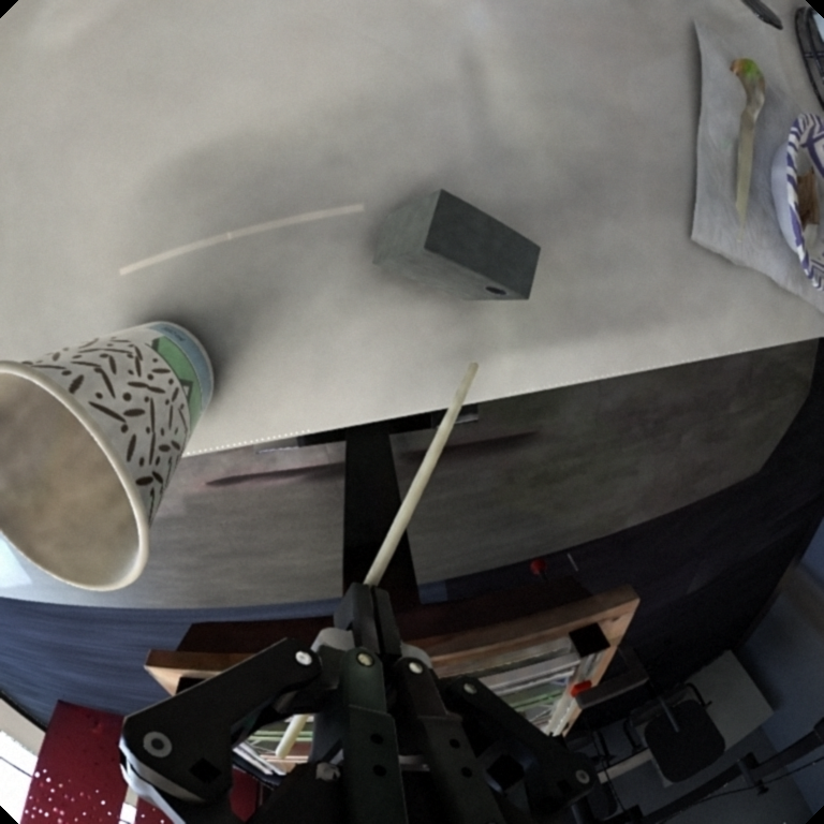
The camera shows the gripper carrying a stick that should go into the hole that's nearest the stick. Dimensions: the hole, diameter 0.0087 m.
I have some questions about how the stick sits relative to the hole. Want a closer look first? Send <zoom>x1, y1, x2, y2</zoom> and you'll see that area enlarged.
<zoom>370, 220, 540, 390</zoom>
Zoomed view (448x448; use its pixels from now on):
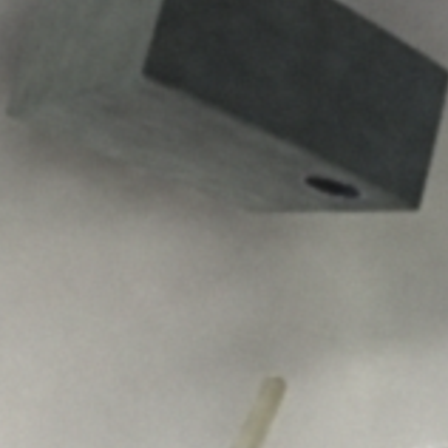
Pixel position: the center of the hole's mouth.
(332, 187)
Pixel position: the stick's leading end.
(277, 379)
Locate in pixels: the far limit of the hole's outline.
(330, 194)
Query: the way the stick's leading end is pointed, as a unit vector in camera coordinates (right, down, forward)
[0.43, -0.90, 0.04]
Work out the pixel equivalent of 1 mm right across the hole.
6.9
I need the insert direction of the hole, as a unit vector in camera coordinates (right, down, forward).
[0.27, -0.96, -0.10]
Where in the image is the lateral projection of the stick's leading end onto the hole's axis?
(281, 379)
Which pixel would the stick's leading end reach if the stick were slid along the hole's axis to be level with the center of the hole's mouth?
(328, 188)
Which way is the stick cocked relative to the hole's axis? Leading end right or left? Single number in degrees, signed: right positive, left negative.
8.7
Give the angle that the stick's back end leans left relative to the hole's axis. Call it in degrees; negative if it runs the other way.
8.7
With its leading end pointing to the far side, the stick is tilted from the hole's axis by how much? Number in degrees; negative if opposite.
9.3
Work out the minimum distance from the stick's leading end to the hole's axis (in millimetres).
2
